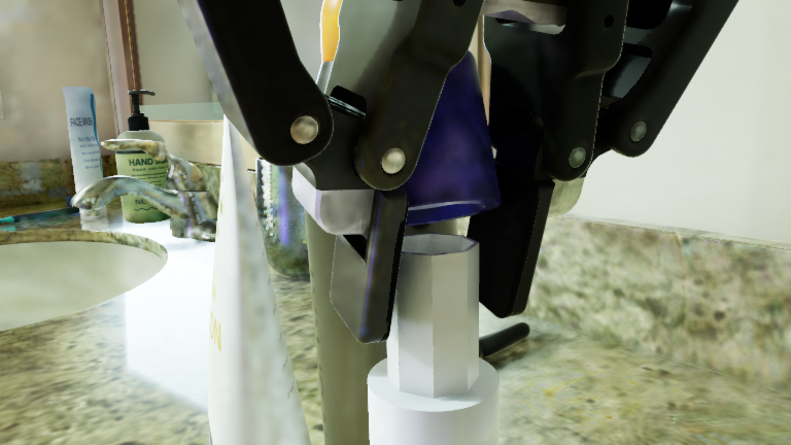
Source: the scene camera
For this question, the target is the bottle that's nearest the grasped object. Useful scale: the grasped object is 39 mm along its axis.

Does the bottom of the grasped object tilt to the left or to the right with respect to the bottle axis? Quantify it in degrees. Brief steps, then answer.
Bottom at (430, 215)
10 mm back along its center line: (425, 175)
If it were straight, that would be at (430, 174)
The difference has a component of 5.1 px to the left
At about 4.05 px/mm, that's 5.1 / 4.05 = 1.3 mm
Its top leans asin(1.3 / 10) = 7° that way, so its bottom points to the right
Final answer: 7° right
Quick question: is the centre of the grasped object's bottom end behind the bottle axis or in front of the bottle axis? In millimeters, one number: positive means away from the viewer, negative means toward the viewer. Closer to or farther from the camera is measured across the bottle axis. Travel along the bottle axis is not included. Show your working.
Bottom at (430, 215), bottle at (431, 243)
Gap along the axis ≈ 7.3 mm
Pushed straight on, it lands at (431, 243)
Its miss has a component of 0.5 px toward the viewer
Scale that way ≈ 0.96 px/mm
Offset = 0.5 / 0.96 = 0.5 mm
Final answer: -0.5
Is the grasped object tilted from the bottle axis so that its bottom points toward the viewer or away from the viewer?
toward
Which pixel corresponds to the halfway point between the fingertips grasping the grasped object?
(427, 313)
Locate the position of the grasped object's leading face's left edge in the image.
(360, 224)
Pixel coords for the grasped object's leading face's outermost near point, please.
(427, 204)
